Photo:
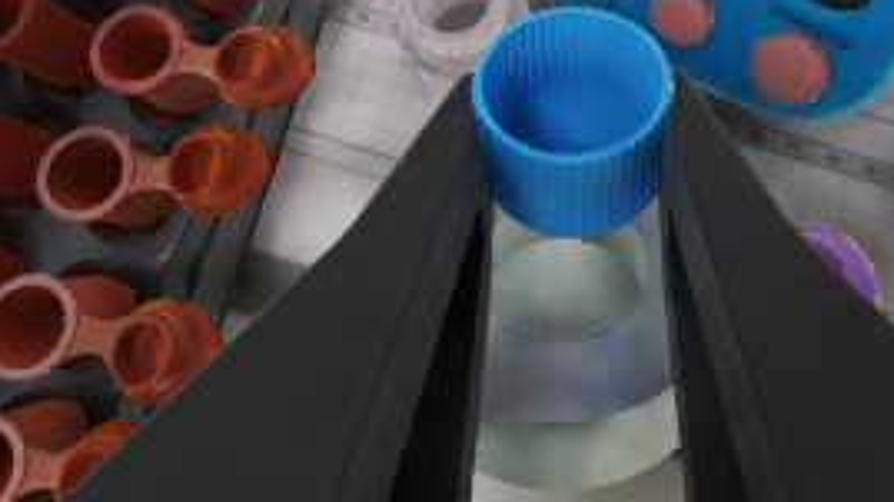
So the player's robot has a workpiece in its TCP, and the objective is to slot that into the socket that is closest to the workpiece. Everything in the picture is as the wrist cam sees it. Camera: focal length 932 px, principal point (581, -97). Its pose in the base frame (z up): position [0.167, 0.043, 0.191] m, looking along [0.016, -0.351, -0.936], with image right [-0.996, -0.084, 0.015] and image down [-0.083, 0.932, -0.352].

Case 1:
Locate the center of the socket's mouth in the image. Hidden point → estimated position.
(561, 262)
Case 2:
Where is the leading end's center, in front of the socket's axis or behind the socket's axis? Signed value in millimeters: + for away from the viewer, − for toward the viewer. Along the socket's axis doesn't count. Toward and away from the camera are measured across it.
-11
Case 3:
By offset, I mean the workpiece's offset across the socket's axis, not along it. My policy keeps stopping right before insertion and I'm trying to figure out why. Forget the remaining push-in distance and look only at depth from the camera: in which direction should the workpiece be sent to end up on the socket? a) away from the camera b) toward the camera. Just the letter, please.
a
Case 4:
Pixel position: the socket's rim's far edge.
(560, 198)
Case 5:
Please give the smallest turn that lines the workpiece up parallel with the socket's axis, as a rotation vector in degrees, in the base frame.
[12, 1, -1]
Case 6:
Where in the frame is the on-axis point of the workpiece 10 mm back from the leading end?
(572, 103)
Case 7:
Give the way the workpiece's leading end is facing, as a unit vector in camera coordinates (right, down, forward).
[0.02, 0.77, 0.64]
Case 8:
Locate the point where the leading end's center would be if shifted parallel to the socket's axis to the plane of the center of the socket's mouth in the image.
(577, 330)
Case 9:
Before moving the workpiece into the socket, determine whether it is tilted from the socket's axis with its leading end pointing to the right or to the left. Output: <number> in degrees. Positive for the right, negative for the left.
1.0
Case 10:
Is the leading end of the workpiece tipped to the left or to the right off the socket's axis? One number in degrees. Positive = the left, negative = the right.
-1.0
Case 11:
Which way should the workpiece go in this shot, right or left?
It should go left.
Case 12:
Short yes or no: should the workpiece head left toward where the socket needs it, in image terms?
Yes
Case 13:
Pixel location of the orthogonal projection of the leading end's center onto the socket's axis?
(557, 97)
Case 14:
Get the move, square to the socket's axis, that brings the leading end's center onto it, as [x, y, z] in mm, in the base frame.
[2.8, -7.9, -7.3]
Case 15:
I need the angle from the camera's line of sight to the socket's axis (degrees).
41.2°
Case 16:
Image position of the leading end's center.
(574, 158)
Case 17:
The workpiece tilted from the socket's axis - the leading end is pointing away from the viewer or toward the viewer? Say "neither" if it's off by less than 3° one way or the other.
away
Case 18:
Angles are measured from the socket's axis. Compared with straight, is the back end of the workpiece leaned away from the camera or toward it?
Toward the camera
